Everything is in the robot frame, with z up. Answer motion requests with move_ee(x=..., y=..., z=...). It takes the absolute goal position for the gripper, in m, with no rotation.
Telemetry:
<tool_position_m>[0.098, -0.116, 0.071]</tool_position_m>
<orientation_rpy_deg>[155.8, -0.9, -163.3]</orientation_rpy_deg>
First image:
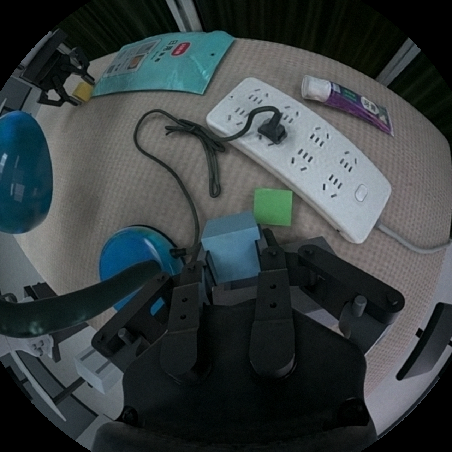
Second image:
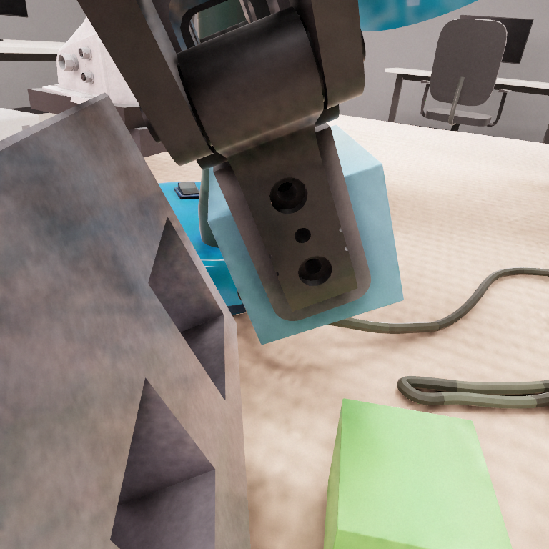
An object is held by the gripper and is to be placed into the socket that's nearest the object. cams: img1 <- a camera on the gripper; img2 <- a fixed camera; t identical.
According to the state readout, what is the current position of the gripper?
[0.098, -0.116, 0.071]
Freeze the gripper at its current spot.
move_ee(x=0.098, y=-0.116, z=0.071)
